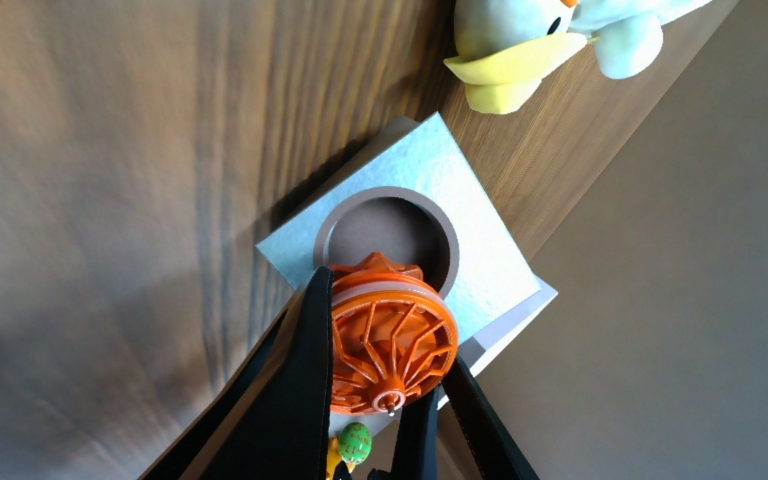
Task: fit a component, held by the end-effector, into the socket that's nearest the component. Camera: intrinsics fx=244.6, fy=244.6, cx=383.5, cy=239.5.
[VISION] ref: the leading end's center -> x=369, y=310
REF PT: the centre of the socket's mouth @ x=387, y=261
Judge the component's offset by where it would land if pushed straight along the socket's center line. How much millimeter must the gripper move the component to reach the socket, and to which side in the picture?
10.4 mm to the right
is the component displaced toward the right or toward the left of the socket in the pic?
toward the left
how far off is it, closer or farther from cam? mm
farther, 14.1 mm
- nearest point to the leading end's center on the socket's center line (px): x=391, y=272
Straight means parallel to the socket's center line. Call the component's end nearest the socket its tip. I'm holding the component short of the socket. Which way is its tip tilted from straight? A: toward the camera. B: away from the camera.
A
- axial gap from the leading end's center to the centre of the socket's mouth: 14.1 mm
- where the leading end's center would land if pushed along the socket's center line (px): x=369, y=295
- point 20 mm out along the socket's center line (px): x=393, y=277
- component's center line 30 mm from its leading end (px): x=384, y=381
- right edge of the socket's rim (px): x=450, y=251
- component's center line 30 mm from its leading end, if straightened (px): x=372, y=363
